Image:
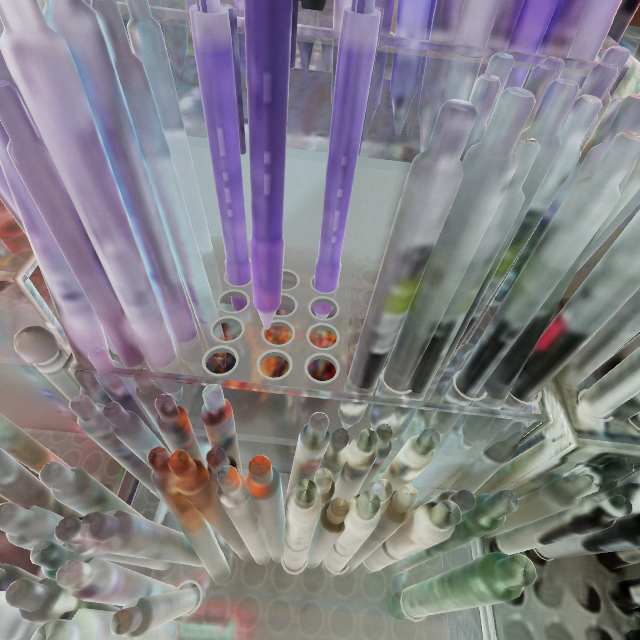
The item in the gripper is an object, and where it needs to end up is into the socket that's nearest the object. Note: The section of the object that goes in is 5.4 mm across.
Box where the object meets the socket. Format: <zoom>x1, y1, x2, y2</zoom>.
<zoom>210, 260, 310, 360</zoom>
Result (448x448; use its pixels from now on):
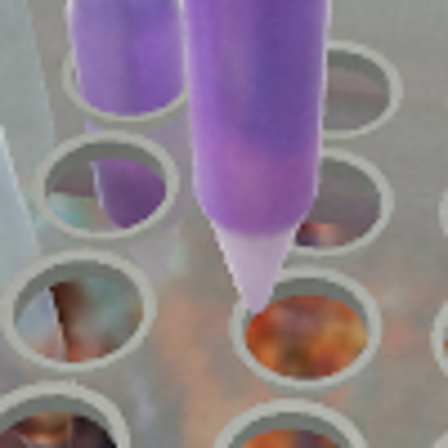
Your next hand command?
Tilt the object's upper end 4.5 degrees nearer to the camera, pivoting on its lower end. Move the object 4.5 mm to the right. Then guide it straight in.
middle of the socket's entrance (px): x=306, y=325
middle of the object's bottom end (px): x=255, y=311
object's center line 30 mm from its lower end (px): x=256, y=59
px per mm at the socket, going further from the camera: 8.9
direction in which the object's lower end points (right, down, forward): [-0.10, 0.68, 0.73]
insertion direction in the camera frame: [-0.08, 0.62, 0.78]
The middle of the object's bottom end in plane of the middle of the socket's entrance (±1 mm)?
yes
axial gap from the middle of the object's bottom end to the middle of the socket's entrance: 0.6 mm
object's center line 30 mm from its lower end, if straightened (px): x=247, y=79
